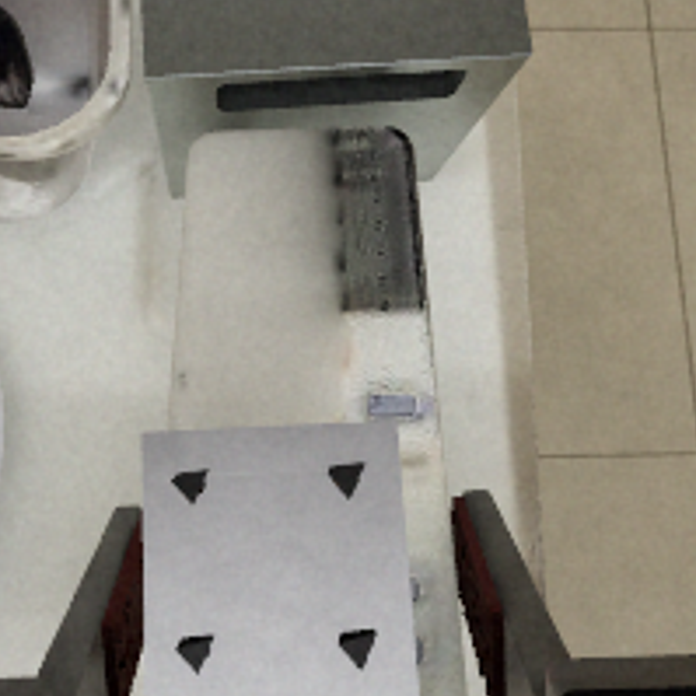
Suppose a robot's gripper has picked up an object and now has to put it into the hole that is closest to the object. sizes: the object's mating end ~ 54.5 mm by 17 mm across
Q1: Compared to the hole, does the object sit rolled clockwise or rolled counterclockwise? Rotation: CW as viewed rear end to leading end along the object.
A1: Counterclockwise

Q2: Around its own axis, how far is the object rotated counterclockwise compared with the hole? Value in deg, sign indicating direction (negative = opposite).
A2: +6

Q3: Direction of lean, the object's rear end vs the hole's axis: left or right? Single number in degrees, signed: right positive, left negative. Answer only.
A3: -3

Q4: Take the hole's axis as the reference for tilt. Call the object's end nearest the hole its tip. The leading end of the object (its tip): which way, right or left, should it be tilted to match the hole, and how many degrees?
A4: Left, 3°

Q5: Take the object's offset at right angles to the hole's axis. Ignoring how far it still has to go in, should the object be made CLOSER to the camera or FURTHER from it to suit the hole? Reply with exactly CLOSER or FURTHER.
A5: CLOSER

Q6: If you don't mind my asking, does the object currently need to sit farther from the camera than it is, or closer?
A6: closer

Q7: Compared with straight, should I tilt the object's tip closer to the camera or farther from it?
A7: Closer to the camera.

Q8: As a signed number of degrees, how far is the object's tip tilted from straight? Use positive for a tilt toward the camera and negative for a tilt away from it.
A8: -19°

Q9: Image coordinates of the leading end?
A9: (300, 143)

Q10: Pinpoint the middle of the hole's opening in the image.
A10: (339, 91)

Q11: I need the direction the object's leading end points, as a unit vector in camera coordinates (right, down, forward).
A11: [0.01, -0.85, 0.53]

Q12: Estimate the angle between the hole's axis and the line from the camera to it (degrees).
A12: 70°

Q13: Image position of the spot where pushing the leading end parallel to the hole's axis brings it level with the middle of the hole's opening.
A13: (298, 123)

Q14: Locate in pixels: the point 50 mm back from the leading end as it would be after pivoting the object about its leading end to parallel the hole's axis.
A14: (319, 346)
